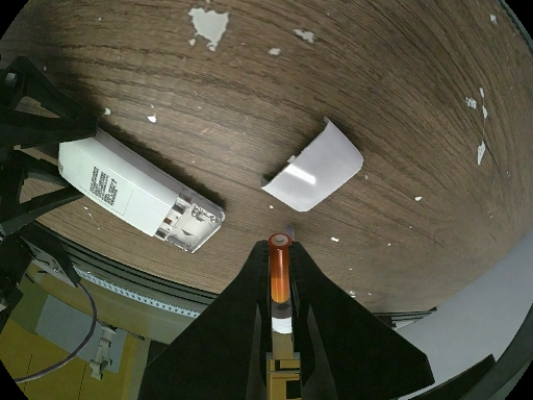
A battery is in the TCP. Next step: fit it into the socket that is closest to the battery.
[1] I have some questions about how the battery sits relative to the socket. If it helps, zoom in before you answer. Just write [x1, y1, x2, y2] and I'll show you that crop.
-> [230, 230, 340, 340]
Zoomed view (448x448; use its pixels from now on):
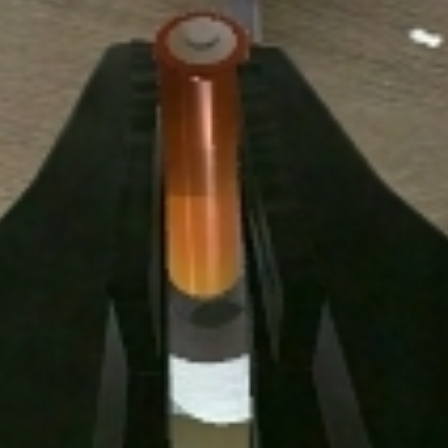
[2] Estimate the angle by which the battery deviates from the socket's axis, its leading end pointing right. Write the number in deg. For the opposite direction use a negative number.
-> -6
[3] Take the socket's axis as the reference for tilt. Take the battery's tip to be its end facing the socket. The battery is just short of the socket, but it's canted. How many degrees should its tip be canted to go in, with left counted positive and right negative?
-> -6°
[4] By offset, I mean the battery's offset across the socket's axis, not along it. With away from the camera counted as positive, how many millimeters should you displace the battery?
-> -1.9 mm
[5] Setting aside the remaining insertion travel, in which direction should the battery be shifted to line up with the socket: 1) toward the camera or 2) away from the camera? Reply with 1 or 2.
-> 1
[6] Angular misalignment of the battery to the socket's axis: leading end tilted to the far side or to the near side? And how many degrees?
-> 10 degrees to the near side
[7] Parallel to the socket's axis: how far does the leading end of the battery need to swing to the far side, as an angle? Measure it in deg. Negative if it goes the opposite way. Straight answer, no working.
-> 10
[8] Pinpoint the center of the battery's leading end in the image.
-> x=204, y=268
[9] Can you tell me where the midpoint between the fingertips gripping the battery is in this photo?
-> x=202, y=95
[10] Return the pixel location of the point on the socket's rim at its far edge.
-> x=203, y=256
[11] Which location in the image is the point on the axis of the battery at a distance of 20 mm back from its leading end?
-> x=203, y=180
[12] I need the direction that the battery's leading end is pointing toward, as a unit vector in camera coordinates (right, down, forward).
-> [0.05, 0.86, 0.51]
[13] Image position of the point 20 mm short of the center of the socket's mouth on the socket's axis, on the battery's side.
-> x=198, y=231
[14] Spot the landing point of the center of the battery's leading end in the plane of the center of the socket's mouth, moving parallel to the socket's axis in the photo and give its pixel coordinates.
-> x=206, y=278
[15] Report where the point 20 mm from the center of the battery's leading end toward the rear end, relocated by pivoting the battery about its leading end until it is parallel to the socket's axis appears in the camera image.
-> x=192, y=206
